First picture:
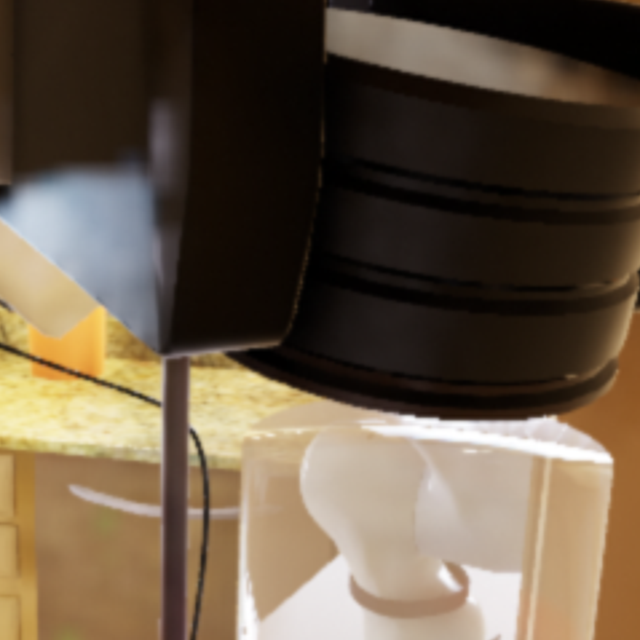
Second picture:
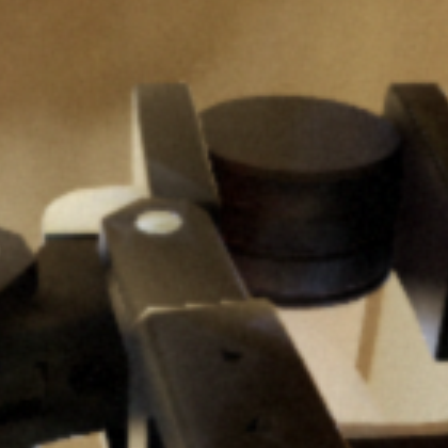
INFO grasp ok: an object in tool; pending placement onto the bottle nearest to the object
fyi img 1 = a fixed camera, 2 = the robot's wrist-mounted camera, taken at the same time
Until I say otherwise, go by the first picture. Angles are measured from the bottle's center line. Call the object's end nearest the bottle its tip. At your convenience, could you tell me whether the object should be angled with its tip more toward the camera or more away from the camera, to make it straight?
Toward
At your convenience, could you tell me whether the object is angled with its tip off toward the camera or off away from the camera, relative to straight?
Away
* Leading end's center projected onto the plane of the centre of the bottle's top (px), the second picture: [281, 300]
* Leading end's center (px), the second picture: [285, 258]
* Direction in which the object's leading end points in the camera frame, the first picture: [-0.20, 0.90, 0.38]
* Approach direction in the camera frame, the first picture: [-0.09, 0.96, 0.25]
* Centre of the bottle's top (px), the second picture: [280, 282]
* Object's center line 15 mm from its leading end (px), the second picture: [292, 157]
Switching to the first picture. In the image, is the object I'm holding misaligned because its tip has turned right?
No
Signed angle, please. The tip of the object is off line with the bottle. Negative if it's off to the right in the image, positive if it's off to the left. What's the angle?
6°
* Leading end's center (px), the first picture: [407, 326]
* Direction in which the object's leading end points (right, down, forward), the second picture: [-0.02, 0.97, 0.26]
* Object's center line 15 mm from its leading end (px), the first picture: [444, 112]
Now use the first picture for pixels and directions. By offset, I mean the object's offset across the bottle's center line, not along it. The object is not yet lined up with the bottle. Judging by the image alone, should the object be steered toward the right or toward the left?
Toward the right
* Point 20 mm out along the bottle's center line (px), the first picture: [452, 148]
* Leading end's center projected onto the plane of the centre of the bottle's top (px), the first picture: [400, 428]
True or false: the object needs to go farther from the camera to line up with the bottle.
False
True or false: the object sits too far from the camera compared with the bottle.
True
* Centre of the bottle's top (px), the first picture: [430, 446]
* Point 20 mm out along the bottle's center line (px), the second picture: [291, 165]
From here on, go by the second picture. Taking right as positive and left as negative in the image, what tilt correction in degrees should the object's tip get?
-2°
